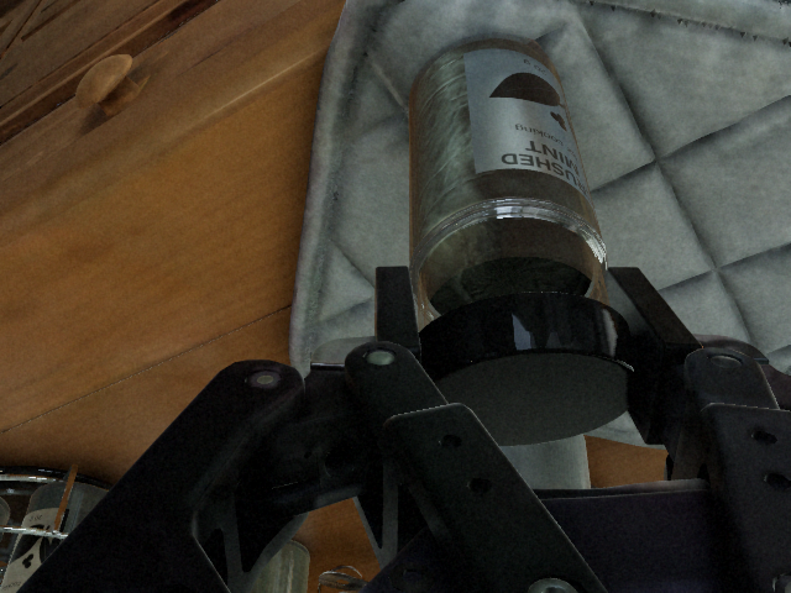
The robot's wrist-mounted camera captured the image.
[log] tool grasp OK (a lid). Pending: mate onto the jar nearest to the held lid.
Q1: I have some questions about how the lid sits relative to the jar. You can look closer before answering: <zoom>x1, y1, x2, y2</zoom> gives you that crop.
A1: <zoom>280, 180, 600, 500</zoom>
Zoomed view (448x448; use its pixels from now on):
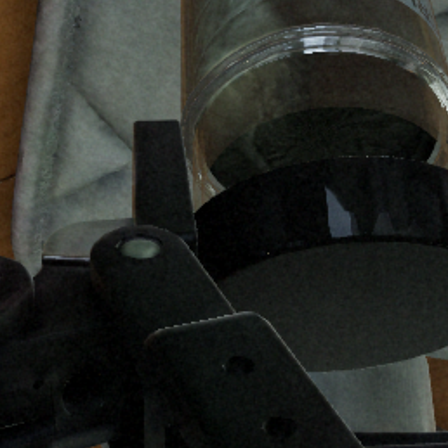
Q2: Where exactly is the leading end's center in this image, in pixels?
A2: (333, 237)
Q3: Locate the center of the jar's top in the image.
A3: (326, 197)
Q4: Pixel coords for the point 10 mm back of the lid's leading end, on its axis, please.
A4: (341, 299)
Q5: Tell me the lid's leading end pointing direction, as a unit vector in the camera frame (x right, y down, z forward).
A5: [-0.04, -0.84, 0.54]
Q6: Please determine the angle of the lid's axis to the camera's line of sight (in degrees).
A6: 62 degrees
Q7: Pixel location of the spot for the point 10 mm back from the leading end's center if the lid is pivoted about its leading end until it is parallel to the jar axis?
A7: (340, 292)
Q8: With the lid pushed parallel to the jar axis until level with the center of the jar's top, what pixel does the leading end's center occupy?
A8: (328, 201)
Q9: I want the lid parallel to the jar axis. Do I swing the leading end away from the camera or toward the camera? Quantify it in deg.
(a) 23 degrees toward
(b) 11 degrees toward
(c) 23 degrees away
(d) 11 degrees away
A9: d
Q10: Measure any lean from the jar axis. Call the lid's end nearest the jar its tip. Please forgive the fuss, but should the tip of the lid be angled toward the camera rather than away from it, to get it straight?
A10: No
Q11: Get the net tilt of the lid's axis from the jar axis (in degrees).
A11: 11 degrees
